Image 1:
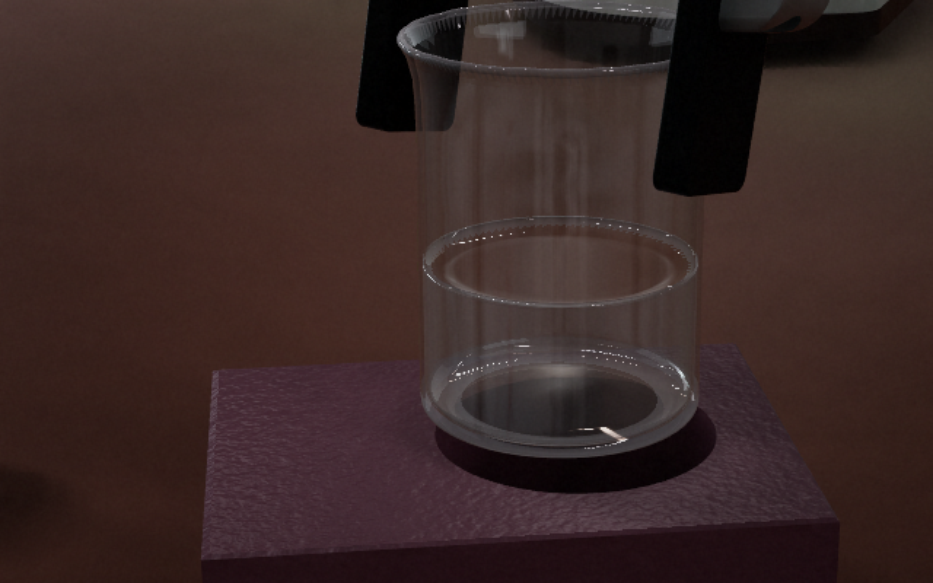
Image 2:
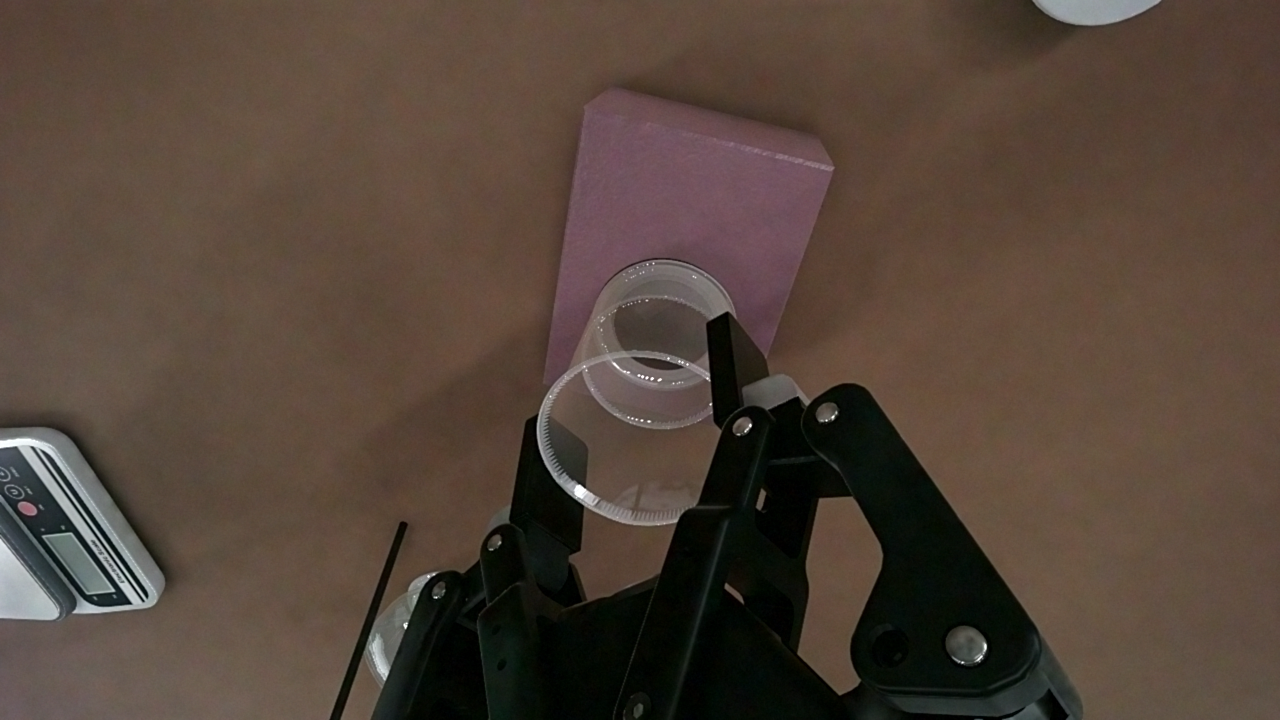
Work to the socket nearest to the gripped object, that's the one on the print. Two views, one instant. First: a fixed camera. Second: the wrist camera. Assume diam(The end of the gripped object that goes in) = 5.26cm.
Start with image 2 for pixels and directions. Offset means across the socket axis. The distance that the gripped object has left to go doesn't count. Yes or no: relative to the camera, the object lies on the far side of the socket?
No
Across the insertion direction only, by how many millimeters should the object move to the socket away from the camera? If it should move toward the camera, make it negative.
+3.0 mm
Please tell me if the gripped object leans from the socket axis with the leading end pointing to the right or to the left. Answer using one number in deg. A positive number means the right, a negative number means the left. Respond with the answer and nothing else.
-1
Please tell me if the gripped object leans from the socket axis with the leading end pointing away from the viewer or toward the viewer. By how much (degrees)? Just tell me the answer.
toward, 1°
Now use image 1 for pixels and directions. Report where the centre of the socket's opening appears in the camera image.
(575, 431)
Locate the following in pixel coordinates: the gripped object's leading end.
(559, 406)
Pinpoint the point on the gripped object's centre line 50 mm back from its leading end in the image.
(560, 151)
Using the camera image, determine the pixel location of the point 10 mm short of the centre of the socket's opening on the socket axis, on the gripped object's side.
(575, 383)
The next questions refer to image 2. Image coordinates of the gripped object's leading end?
(664, 324)
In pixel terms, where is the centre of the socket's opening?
(663, 325)
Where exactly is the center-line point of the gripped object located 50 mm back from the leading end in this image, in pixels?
(650, 400)
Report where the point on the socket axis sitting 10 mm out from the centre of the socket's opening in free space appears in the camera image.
(660, 337)
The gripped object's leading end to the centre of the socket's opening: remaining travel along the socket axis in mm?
5.2 mm
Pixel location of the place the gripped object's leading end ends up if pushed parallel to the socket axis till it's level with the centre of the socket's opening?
(666, 318)
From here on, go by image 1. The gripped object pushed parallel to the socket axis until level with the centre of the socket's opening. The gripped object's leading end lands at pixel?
(559, 431)
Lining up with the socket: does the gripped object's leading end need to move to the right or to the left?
right
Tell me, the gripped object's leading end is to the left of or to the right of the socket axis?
left
